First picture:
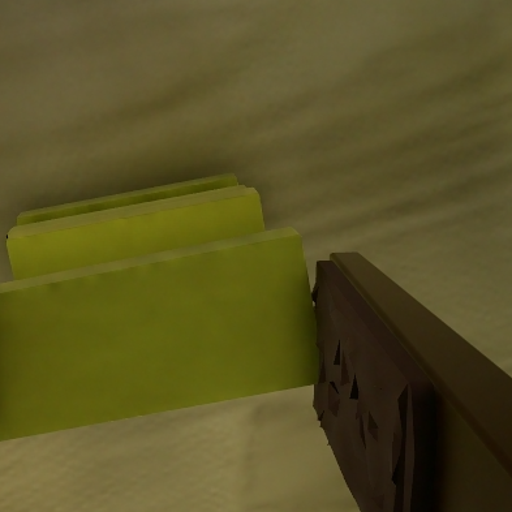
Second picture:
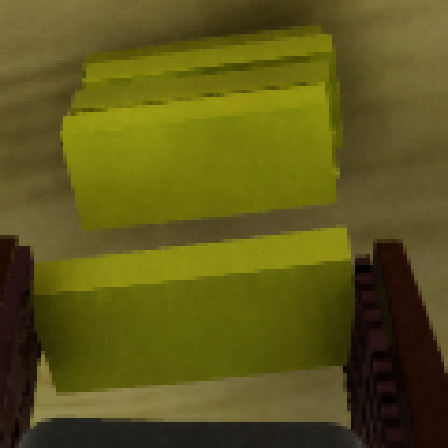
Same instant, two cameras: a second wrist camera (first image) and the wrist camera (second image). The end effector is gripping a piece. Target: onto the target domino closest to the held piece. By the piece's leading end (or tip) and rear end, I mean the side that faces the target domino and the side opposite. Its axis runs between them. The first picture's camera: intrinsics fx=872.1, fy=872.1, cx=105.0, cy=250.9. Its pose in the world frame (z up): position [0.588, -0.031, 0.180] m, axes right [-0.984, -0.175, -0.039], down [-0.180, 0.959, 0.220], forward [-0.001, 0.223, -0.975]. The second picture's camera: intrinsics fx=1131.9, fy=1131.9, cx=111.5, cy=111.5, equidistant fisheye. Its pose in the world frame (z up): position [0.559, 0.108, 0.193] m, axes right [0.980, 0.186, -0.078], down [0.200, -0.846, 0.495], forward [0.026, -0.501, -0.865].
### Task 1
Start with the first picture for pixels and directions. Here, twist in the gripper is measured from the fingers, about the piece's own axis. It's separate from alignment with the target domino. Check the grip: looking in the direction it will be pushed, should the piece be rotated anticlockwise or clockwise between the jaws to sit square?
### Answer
It should be rotated clockwise between the jaws.
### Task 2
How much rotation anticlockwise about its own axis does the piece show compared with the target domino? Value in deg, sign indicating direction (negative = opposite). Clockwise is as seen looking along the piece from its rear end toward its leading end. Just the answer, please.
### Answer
1
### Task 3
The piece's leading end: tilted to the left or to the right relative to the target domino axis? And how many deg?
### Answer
Right, 1°
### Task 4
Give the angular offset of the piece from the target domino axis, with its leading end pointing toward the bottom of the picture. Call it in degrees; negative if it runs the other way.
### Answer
2
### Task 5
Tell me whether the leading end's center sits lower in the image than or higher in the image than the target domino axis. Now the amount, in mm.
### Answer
Higher, 0.4 mm
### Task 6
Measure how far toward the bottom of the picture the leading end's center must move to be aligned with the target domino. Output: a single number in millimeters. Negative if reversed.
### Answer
0.4
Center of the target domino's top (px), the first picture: (141, 271)
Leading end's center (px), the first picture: (142, 327)
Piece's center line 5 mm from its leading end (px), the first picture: (142, 337)
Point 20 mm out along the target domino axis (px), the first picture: (141, 303)
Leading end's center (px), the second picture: (196, 298)
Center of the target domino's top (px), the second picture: (201, 170)
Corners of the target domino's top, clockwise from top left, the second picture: (58, 134), (329, 102), (339, 204), (82, 233)
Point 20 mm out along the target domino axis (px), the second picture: (199, 240)
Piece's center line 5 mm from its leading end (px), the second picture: (196, 321)
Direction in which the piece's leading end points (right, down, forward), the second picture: [0.07, -0.53, 0.85]
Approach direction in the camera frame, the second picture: [0.08, -0.50, 0.87]
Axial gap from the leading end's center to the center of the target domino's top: 33.7 mm
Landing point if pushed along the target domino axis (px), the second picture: (199, 172)
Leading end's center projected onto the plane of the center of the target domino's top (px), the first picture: (142, 269)
